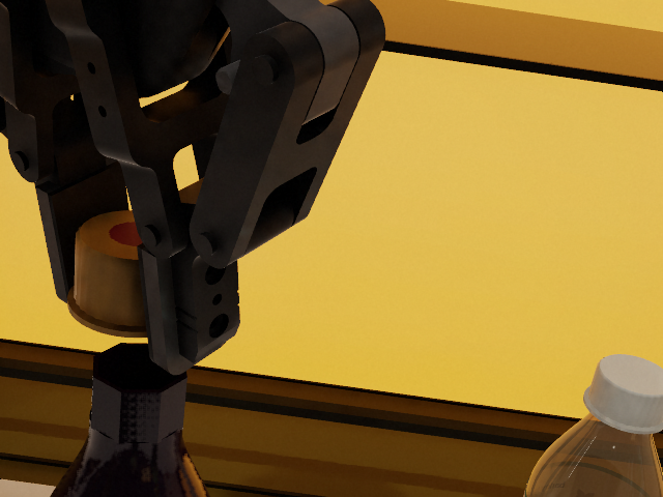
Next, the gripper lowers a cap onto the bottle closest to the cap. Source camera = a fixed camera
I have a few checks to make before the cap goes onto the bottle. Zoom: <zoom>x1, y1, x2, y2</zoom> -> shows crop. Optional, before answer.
<zoom>10, 200, 250, 440</zoom>
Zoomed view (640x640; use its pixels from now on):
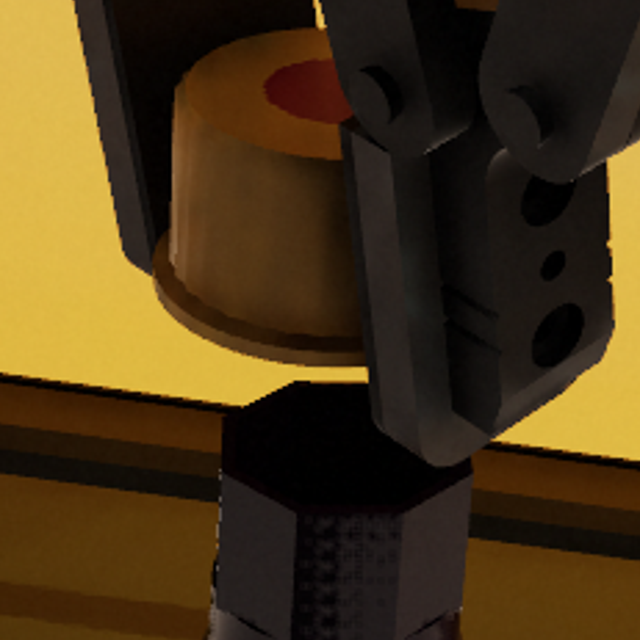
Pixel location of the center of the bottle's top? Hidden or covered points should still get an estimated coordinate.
[347, 443]
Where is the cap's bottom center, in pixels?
[330, 277]
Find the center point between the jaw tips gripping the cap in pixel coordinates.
[351, 270]
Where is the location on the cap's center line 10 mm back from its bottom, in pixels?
[335, 185]
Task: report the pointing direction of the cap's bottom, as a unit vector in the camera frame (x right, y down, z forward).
[-0.13, 0.89, 0.43]
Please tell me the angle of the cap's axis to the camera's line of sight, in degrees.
60
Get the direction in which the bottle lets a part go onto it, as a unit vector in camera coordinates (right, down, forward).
[-0.14, 0.89, 0.43]
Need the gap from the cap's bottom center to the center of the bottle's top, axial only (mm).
20.4
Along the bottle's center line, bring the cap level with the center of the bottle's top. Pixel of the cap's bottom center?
[320, 455]
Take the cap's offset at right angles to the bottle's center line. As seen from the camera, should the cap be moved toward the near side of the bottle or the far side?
far
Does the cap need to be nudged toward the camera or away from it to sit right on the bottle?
Away from it
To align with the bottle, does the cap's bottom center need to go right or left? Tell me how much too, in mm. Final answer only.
2.6 mm right
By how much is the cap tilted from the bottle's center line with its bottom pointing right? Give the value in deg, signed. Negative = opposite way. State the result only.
0
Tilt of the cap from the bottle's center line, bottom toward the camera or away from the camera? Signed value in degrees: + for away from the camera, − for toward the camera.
0
